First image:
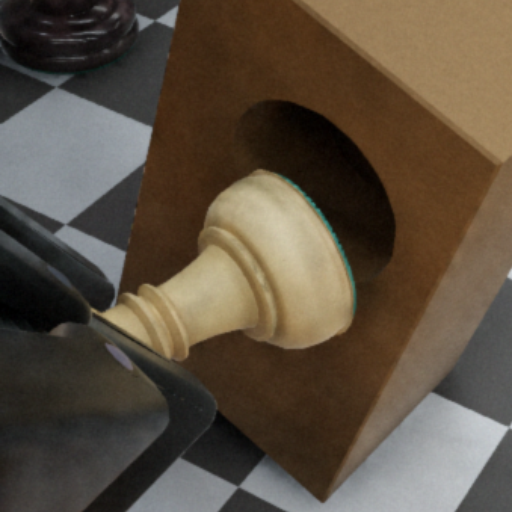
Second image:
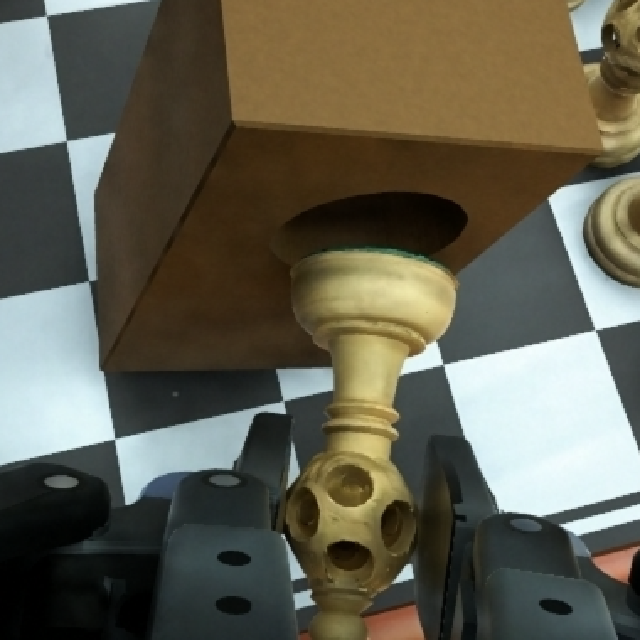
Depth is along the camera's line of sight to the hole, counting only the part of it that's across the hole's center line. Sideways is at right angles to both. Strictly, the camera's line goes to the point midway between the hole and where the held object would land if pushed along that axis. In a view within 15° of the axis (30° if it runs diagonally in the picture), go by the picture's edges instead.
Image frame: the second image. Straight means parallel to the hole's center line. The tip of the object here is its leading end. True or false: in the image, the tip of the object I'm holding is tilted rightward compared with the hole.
True
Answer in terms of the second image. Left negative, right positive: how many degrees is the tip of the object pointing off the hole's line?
13°
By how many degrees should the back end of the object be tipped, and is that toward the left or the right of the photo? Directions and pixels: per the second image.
13°, toward the right.
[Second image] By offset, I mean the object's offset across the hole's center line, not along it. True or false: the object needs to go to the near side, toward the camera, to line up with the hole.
True
